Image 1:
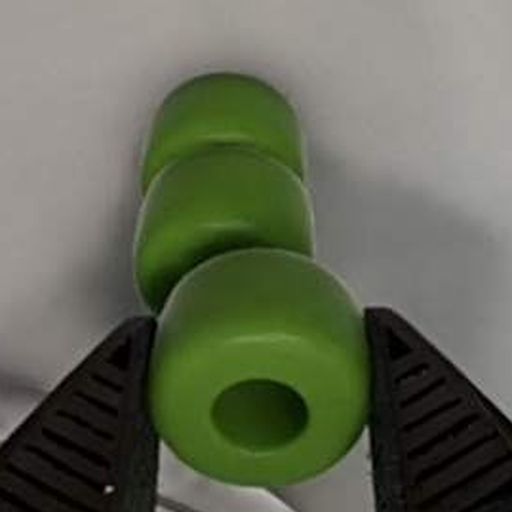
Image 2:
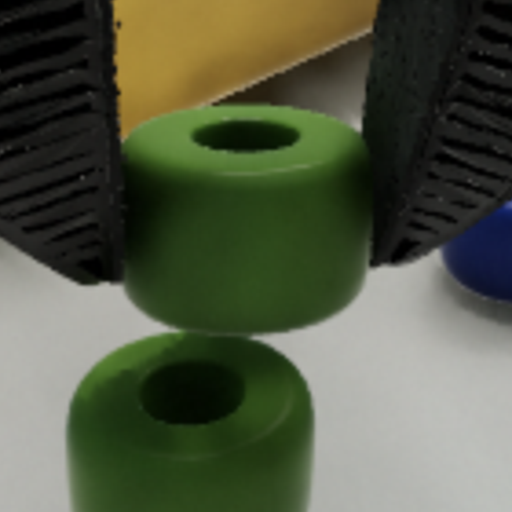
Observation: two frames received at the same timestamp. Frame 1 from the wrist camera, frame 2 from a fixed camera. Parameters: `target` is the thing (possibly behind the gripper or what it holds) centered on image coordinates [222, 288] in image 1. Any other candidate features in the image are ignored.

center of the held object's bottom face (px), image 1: (261, 325)
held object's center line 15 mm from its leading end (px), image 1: (260, 396)
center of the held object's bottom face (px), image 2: (245, 294)
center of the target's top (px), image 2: (192, 390)
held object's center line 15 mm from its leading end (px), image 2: (245, 169)
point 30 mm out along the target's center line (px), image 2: (189, 165)
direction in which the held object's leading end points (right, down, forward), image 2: [-0.07, 0.95, 0.30]
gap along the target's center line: 10.6 mm
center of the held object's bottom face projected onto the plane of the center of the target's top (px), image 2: (245, 368)
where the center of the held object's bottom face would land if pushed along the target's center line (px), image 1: (263, 272)
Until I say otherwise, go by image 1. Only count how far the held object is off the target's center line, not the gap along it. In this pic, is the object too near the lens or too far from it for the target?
Too near
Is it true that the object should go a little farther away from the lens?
Yes
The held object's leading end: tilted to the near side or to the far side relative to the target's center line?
far side
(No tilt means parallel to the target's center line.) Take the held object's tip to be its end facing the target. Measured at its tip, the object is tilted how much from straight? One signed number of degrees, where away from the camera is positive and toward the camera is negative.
+12°
